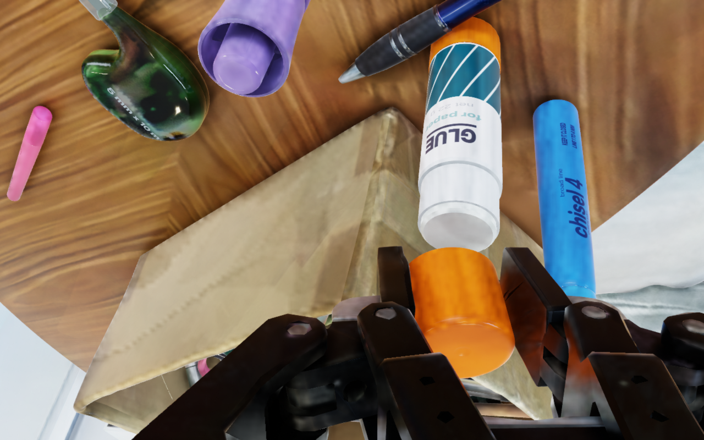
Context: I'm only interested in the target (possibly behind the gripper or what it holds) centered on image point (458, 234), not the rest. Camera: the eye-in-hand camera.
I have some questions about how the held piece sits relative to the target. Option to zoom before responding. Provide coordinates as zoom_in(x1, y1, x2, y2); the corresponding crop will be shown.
zoom_in(340, 190, 560, 410)
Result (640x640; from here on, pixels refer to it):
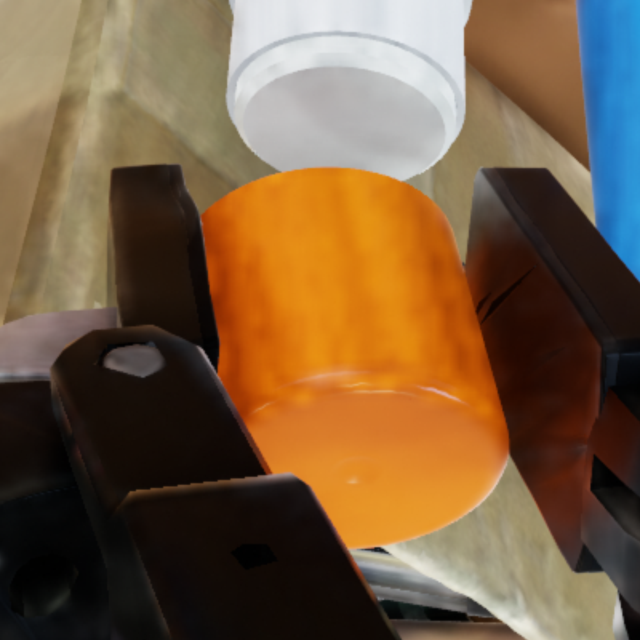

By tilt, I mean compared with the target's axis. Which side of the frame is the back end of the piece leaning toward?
Right

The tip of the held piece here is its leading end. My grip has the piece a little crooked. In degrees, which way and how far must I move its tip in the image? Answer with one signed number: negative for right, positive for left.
-9.7°

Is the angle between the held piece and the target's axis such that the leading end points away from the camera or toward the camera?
away

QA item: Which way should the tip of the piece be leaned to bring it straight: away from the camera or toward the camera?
The tip should be leaned 7.9° toward the camera.

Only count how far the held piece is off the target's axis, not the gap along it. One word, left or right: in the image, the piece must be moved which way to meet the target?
right

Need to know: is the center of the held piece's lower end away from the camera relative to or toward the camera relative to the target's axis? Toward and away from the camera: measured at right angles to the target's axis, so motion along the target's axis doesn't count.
away

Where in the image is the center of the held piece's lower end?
(315, 260)

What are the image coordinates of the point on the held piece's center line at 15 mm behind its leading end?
(335, 381)

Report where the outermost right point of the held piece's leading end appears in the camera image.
(455, 253)

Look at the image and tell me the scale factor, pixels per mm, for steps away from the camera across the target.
5.9

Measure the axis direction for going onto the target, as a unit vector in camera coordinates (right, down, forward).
[0.15, -0.77, 0.62]

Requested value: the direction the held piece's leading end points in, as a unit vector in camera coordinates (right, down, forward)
[0.00, -0.67, 0.74]

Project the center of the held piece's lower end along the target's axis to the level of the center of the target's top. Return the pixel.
(322, 142)

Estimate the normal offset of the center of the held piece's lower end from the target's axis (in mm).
3 mm

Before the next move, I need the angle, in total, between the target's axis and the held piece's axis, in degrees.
12.5°
